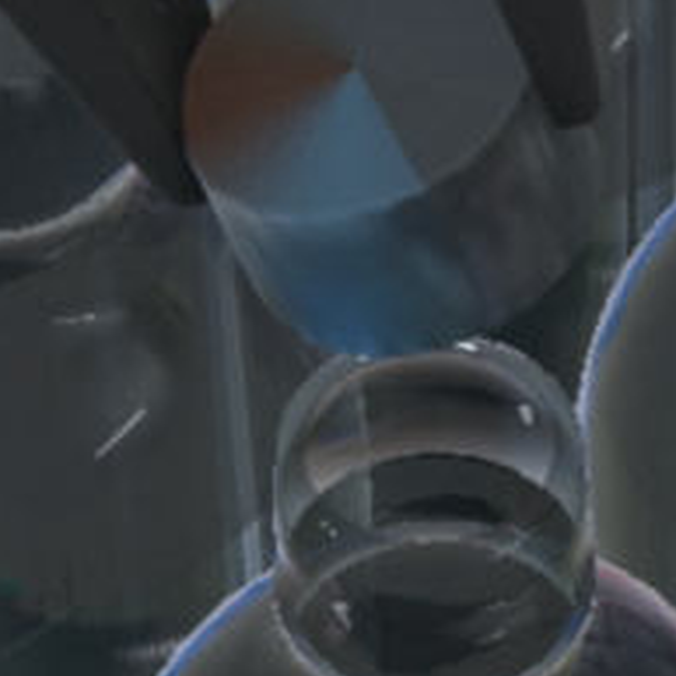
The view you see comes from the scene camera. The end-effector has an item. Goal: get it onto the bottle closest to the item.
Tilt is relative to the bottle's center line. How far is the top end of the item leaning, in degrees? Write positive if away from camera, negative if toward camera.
-3°

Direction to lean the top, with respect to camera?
Away from the camera.

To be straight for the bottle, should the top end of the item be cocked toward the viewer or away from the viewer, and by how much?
Away from the viewer, 3°

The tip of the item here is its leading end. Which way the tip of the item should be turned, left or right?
It should be turned to the left.

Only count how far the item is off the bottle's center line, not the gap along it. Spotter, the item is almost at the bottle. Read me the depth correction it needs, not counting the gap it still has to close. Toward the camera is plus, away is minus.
-2.4 mm

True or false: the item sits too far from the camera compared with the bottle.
False
